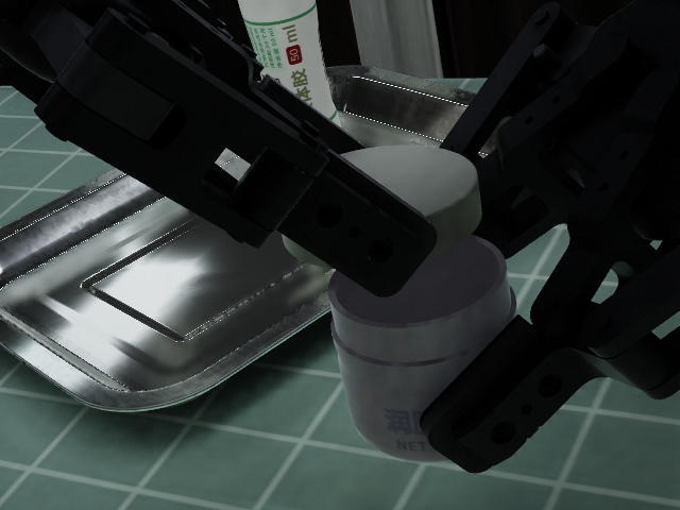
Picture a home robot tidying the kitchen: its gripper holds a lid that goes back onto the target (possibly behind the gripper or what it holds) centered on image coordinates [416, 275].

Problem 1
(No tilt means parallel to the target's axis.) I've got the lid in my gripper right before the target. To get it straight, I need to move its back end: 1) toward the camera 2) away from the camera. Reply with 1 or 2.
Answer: 1
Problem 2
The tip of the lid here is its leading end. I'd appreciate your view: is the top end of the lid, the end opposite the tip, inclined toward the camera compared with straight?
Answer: No
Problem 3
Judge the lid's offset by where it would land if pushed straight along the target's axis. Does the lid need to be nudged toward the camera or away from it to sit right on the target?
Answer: Toward it
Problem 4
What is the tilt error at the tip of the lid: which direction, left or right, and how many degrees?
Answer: Left, 3°
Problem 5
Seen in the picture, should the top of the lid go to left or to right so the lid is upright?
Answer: left
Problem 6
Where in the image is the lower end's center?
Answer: (381, 223)
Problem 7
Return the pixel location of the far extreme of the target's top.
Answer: (406, 231)
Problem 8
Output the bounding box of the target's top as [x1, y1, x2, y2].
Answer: [327, 228, 505, 328]
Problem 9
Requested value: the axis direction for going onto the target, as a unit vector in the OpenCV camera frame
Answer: [0.19, 0.84, 0.50]
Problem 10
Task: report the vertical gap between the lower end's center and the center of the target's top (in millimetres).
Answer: 4.3 mm
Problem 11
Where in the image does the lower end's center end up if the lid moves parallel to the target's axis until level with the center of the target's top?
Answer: (384, 237)
